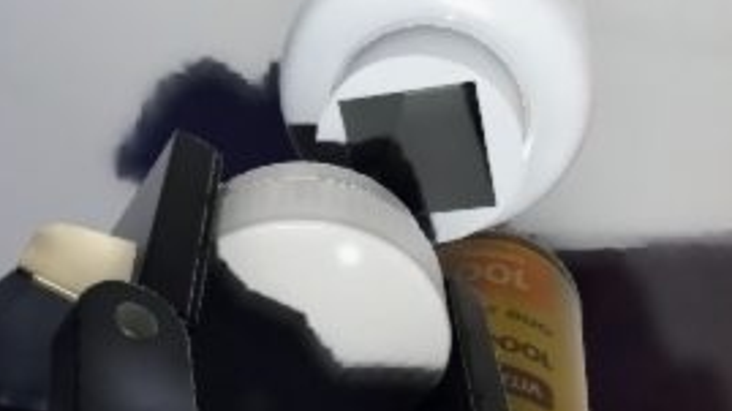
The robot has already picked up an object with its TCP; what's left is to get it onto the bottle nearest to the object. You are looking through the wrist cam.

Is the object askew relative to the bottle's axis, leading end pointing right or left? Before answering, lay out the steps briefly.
Leading end at [303, 270]
10 mm back along its center line: [301, 314]
If it were straight, that would be at [287, 309]
The difference has a component of 14.9 px right
At about 7.36 px/mm, that's 14.9 / 7.36 = 2.0 mm
Its tail end leans asin(2.0 / 10) = 12° that way, so its leading end points left
Final answer: Left
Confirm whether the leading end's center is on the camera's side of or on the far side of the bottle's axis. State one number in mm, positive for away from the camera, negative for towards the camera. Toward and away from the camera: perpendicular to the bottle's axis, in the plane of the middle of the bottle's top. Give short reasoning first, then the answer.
Leading end at [303, 270], bottle at [417, 154]
Gap along the axis ≈ 17.7 mm
Pushed straight on, it lands at [326, 211]
Its miss has a component of 83.3 px away from the camera
Scale that way ≈ 5.58 px/mm
Offset = 83.3 / 5.58 = 14.9 mm
Final answer: 14.9
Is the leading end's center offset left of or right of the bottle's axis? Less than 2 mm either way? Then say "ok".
Left
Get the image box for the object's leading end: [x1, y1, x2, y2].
[177, 163, 427, 364]
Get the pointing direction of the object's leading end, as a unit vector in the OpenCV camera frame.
[0.00, -0.50, 0.87]
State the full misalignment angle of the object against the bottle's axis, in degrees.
12°
